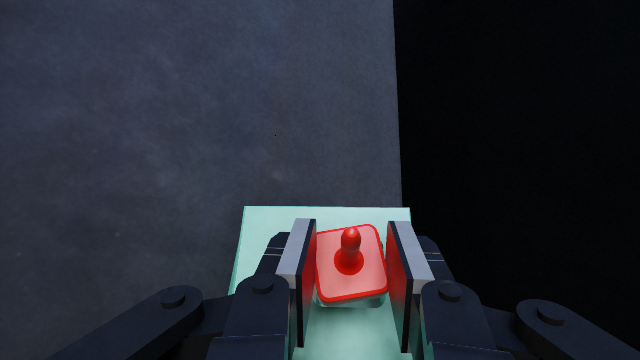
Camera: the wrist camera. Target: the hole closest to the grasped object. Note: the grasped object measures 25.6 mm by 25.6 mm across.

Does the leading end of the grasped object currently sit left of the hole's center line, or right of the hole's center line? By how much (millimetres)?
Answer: left, 0.6 mm

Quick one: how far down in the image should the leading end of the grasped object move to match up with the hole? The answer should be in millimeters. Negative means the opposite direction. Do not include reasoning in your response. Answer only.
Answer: -3.0

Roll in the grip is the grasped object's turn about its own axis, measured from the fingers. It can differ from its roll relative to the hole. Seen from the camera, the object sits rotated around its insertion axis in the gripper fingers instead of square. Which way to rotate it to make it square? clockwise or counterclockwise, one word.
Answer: clockwise

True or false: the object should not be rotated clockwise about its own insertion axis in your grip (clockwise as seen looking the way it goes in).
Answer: False

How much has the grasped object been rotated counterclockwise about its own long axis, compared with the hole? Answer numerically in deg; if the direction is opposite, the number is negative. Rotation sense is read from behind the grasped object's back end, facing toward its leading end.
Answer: 11

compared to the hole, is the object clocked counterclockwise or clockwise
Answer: counterclockwise

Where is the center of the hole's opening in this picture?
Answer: (348, 270)

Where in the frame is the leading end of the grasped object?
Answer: (348, 266)

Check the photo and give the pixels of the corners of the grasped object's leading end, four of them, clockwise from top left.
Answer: (308, 239), (374, 228), (391, 296), (319, 308)

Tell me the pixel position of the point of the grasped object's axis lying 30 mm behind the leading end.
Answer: (351, 239)

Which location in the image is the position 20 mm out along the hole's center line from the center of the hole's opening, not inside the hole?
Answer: (349, 257)

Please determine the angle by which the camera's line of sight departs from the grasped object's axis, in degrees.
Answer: 15°

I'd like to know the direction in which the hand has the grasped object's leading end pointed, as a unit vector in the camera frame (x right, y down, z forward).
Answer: [0.04, 0.48, 0.88]

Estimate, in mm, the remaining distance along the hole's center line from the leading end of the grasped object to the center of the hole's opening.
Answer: Unclear when looking along the axis: roughly 13 to 29 mm. A side view would settle it.

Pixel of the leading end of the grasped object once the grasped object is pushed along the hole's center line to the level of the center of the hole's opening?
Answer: (347, 277)

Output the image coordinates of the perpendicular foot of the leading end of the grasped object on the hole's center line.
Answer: (349, 258)
